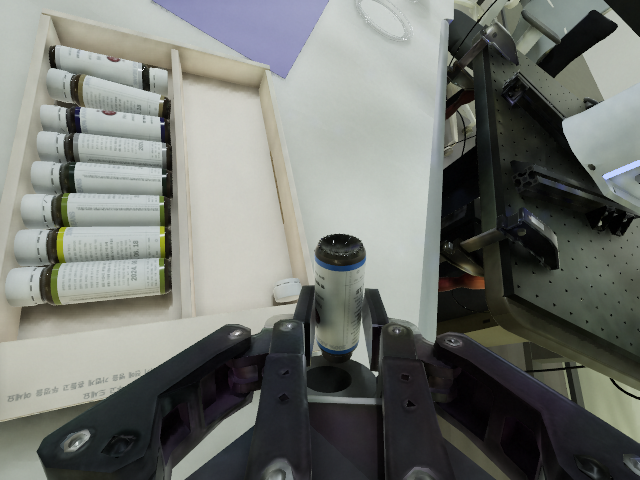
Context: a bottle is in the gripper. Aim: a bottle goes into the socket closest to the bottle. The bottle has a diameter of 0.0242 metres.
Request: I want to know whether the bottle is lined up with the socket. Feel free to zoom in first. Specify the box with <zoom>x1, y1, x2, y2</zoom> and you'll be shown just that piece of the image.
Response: <zoom>220, 160, 490, 430</zoom>
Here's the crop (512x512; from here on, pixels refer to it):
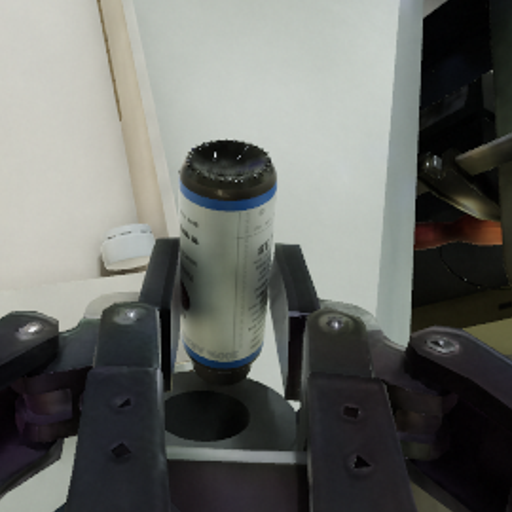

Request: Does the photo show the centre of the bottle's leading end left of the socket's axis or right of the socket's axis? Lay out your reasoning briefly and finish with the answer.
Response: Leading end at x=221, y=360, socket at x=203, y=414
Gap along the axis ≈ 7.3 mm
Pushed straight in, it lands at x=221, y=383
Its miss has a component of 17.4 px right
Scale that way ≈ 3.49 px/mm
Offset = 17.4 / 3.49 = 5.0 mm
Answer: Right

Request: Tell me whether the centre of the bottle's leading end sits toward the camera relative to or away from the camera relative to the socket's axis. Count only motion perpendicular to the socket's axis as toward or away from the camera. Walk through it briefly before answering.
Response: Leading end at x=221, y=360, socket at x=203, y=414
Gap along the axis ≈ 7.3 mm
Pushed straight in, it lands at x=221, y=383
Its miss has a component of 31.0 px away from the camera
Scale that way ≈ 1.79 px/mm
Offset = 31.0 / 1.79 = 17.3 mm
Answer: Away

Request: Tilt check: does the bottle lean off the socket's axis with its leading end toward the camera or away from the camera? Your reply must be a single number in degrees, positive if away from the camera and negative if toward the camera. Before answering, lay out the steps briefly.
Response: If it were straight, the bottle would be seen about 65° from end-on
It's seen about 40° from end-on
Its back end leans 65 - 40 = 25° toward the camera, so its leading end points away from the camera
Answer: +25

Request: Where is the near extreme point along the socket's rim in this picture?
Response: x=202, y=441

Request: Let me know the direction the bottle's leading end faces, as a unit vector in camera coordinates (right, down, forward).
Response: [0.00, 0.87, 0.49]

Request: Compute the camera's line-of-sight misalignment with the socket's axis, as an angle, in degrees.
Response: 61 deg

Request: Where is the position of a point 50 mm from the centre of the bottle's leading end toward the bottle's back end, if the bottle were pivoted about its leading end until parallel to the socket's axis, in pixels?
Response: x=224, y=195
